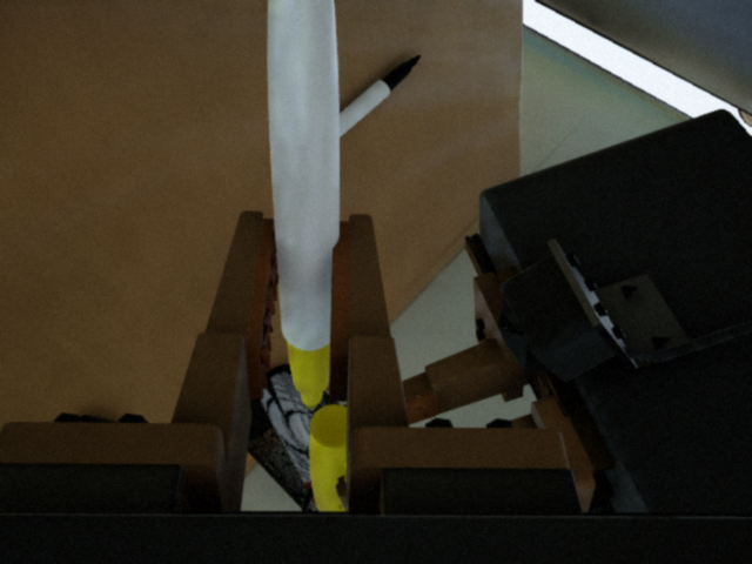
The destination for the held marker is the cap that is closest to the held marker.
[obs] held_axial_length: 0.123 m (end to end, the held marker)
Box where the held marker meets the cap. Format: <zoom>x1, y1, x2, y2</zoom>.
<zoom>220, 330, 410, 520</zoom>
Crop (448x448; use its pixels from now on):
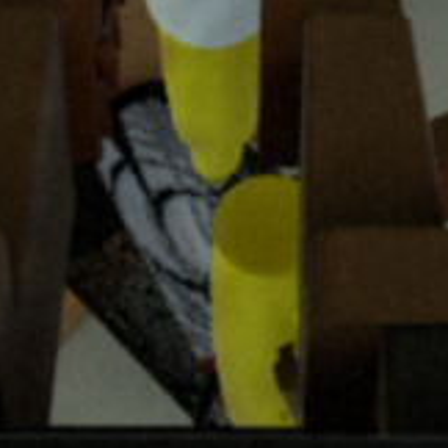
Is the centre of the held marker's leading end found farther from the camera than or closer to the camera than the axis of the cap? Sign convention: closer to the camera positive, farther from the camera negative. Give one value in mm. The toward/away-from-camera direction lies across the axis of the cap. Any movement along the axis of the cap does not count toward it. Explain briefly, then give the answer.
Leading end at (216, 184), cap at (270, 225)
Gap along the axis ≈ 16.0 mm
Pushed straight in, it lands at (217, 252)
Its miss has a component of 27.0 px closer to the camera
Scale that way ≈ 7.9 px/mm
Offset = 27.0 / 7.9 = 3.4 mm
So: 3.4
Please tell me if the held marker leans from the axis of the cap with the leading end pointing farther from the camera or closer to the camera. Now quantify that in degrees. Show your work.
Leading end at (216, 184)
30 mm back along its center line: (212, 32)
If it were straight, that would be at (215, 31)
The difference has a component of 1.7 px closer to the camera
At about 8.87 px/mm, that's 1.7 / 8.87 = 0.2 mm
Its tail end leans asin(0.2 / 30) = 0° that way
So: 0°
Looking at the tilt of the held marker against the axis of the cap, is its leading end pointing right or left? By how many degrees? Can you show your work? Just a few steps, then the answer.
Leading end at (216, 184)
30 mm back along its center line: (212, 32)
If it were straight, that would be at (215, 31)
The difference has a component of 2.3 px left
At about 10.59 px/mm, that's 2.3 / 10.59 = 0.2 mm
Its tail end leans asin(0.2 / 30) = 0° that way
So: 0°
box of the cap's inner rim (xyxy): [220, 181, 319, 270]
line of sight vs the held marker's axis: 28°
